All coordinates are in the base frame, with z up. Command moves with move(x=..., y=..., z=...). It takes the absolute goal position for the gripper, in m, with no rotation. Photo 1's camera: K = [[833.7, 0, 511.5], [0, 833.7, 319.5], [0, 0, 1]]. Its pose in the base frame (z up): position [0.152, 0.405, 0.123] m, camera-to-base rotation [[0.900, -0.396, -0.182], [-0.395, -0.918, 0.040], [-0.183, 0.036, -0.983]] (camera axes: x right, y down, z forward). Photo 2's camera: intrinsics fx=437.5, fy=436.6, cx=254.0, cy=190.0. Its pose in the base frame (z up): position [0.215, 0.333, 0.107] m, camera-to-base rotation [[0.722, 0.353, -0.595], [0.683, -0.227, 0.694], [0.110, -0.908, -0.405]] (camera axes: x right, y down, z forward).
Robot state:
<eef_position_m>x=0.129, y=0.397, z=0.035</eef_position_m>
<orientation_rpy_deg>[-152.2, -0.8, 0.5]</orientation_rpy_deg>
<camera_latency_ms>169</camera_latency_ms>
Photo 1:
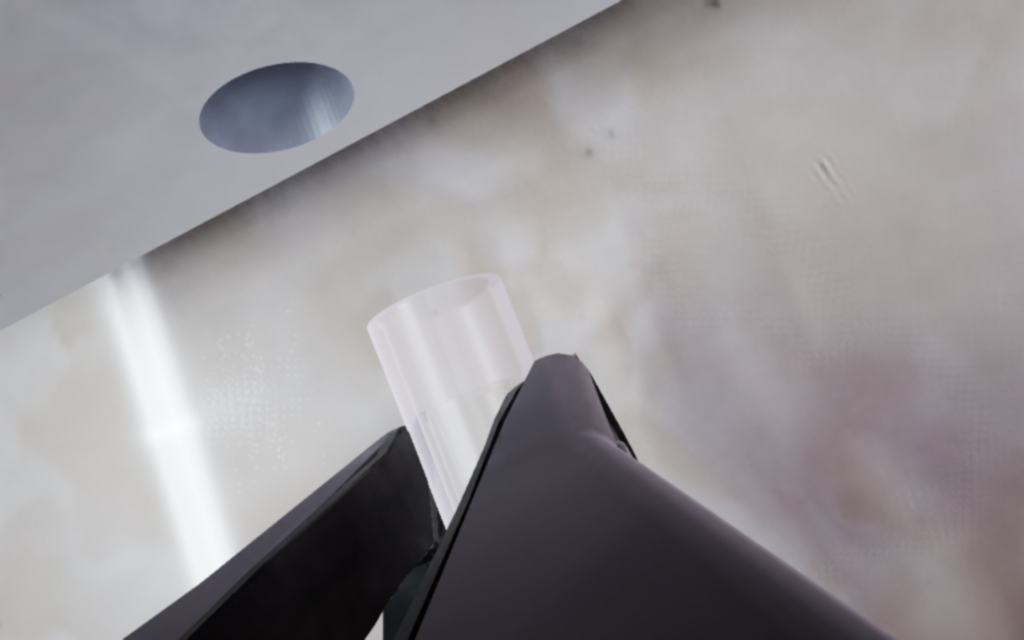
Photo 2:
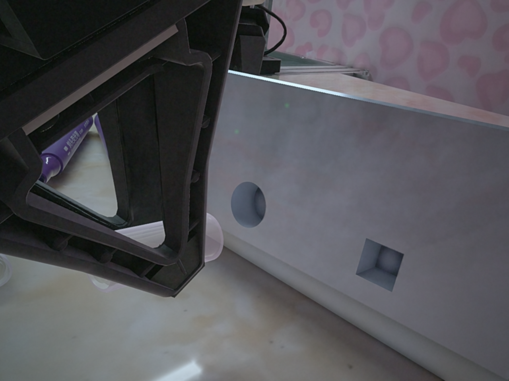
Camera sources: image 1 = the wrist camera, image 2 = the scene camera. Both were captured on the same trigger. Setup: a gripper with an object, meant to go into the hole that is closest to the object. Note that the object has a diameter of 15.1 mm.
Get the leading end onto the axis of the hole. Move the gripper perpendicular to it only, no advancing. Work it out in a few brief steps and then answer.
Now at x=0.129, y=0.397, z=0.035
Move by x=-0.007, y=0.001, z=0.006
x: 0.129 - 0.007 = 0.122
y: 0.397 + 0.001 = 0.398
z: 0.035 + 0.006 = 0.041
Answer: move(x=0.122, y=0.398, z=0.041)
